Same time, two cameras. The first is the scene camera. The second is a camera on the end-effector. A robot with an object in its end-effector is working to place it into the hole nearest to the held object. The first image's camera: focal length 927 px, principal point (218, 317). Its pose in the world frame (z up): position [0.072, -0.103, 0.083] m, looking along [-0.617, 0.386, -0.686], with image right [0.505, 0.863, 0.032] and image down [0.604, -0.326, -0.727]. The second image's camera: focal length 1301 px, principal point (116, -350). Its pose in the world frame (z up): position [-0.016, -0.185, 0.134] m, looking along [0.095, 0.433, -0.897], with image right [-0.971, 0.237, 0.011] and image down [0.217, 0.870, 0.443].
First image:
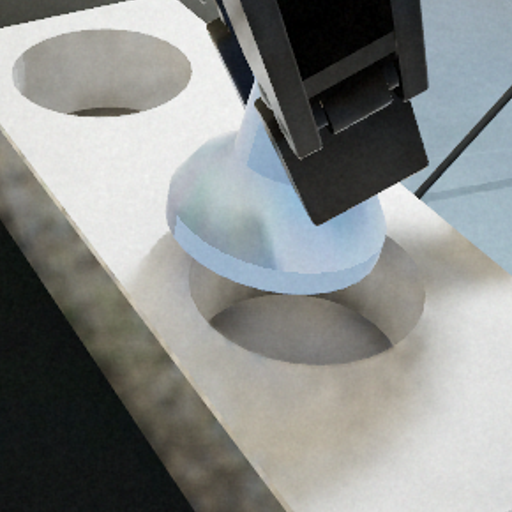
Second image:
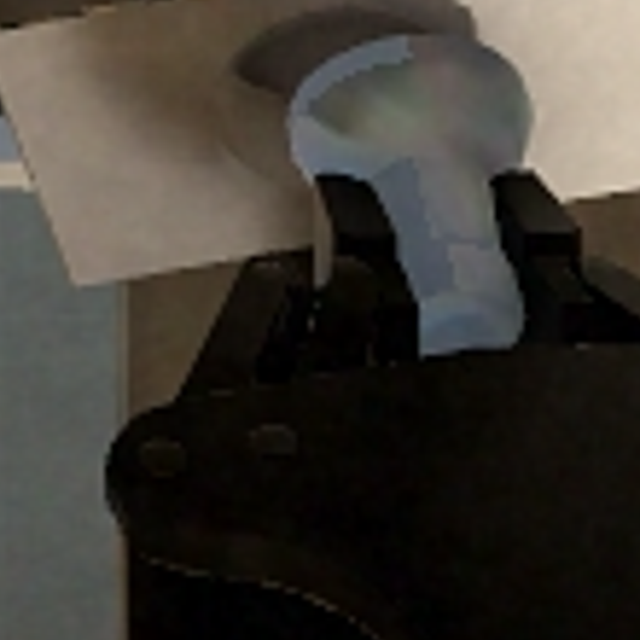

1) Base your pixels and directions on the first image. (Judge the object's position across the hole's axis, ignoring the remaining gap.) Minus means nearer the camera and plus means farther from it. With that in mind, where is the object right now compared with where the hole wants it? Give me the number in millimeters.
+7.7 mm

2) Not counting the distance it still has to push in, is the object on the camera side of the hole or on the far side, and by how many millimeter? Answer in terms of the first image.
On the far side, 7.7 mm.

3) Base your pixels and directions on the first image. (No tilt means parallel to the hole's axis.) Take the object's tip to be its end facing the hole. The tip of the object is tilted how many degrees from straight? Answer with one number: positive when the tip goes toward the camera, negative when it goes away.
+3.7°

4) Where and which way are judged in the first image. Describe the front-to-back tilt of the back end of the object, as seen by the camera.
Leaning away from the camera

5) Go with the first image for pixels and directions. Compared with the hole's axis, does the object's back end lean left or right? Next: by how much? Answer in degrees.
Right, 7.7°
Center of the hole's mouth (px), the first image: (306, 279)
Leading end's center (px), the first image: (273, 224)
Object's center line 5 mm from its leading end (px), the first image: (280, 198)
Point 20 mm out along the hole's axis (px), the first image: (320, 174)
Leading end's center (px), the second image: (407, 112)
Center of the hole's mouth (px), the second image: (336, 103)
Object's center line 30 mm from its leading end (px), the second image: (453, 313)
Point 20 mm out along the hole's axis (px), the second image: (360, 212)
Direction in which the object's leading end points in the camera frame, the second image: [-0.02, -0.57, 0.82]
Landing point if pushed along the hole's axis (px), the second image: (400, 89)
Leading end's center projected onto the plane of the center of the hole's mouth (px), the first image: (271, 245)

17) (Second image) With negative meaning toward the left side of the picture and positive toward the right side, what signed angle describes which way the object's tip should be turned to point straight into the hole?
-1.9°

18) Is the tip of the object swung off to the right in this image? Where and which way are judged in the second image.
Yes.
